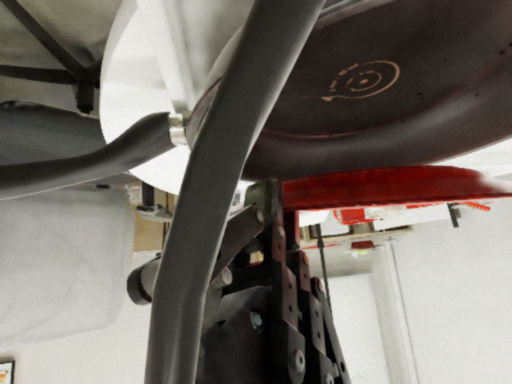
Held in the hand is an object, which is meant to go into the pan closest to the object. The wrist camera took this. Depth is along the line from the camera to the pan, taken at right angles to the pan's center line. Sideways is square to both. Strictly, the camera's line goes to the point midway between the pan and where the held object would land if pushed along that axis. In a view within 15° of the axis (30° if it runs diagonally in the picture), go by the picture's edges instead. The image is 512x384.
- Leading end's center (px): (358, 180)
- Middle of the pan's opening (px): (372, 137)
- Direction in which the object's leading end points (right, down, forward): [-0.06, -1.00, 0.08]
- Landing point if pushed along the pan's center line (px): (352, 146)
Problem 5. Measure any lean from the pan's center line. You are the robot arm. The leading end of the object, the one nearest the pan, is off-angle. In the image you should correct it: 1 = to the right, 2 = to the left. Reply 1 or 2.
2
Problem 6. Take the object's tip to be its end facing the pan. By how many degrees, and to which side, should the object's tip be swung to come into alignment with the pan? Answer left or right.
5 degrees, left
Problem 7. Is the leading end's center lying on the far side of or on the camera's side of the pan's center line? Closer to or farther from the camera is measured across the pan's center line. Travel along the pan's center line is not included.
Far side
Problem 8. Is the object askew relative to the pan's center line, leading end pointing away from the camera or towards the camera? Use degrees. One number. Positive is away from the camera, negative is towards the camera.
-7
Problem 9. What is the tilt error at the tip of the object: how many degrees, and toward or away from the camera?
7° toward the camera
